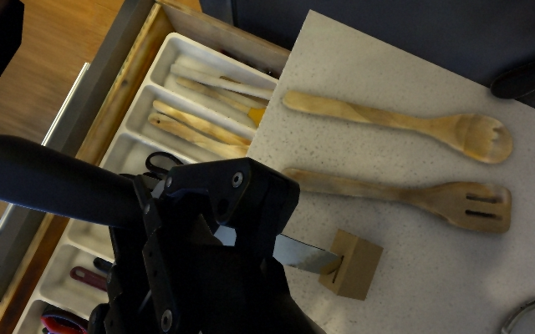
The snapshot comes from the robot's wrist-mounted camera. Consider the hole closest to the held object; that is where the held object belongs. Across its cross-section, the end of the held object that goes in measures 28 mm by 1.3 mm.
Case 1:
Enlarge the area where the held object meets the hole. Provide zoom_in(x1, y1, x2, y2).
zoom_in(250, 210, 360, 320)
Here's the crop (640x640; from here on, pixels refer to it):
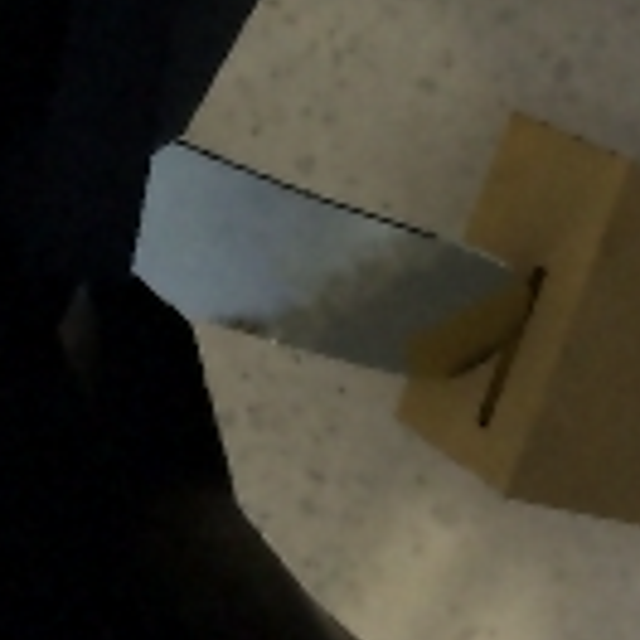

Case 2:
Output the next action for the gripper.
Roll the held object 21° counterclockwise, as seen from its tail end. Move the held object 2 mm down in the image. Then slide it straight in.
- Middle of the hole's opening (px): [511, 345]
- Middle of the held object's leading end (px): [511, 335]
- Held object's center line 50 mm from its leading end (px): [316, 278]
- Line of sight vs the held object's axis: 37°
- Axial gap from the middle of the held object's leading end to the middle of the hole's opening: 0 mm
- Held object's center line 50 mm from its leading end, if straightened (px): [318, 278]
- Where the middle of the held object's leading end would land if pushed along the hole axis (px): [512, 335]
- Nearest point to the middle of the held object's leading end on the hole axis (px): [510, 345]
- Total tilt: 0°
